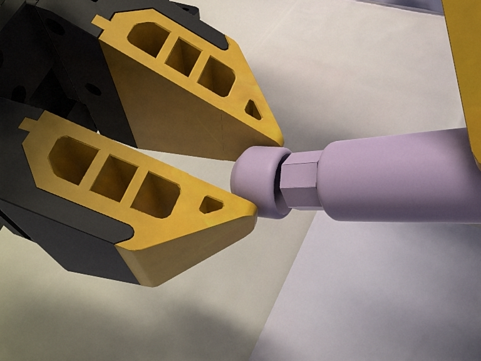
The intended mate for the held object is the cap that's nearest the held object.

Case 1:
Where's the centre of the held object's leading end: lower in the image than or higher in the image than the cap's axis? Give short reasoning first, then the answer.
Leading end at (295, 181), cap at (286, 184)
Gap along the axis ≈ 3.7 mm
Pushed straight in, it lands at (284, 180)
Its miss has a component of 2.9 px up in the image
Scale that way ≈ 3.39 px/mm
Offset = 2.9 / 3.39 = 0.9 mm
Answer: Higher

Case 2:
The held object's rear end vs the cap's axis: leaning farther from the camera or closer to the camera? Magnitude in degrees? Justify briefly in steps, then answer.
If it were straight, the held object would be seen about 68° from end-on
It's seen about 57° from end-on
Its rear end leans 68 - 57 = 11° closer to the camera, so its leading end points farther from the camera
Answer: Closer, 11°

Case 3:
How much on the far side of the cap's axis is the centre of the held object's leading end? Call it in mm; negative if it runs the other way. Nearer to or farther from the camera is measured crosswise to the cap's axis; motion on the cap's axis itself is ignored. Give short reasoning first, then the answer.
Leading end at (295, 181), cap at (286, 184)
Gap along the axis ≈ 3.7 mm
Pushed straight in, it lands at (284, 180)
Its miss has a component of 2.7 px closer to the camera
Scale that way ≈ 1.34 px/mm
Offset = 2.7 / 1.34 = 2.0 mm
Answer: -2.0

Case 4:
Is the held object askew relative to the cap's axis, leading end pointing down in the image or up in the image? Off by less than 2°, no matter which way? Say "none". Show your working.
Leading end at (295, 181)
30 mm back along its center line: (398, 177)
If it were straight, that would be at (404, 191)
The difference has a component of 13.5 px up in the image
At about 3.96 px/mm, that's 13.5 / 3.96 = 3.4 mm
Its rear end leans asin(3.4 / 30) = 7° that way, so its leading end points down in the image
Answer: Down

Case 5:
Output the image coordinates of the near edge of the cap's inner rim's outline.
(273, 182)

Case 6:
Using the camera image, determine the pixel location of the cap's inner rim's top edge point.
(289, 153)

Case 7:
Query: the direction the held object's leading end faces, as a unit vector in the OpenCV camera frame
[-0.77, 0.04, 0.64]
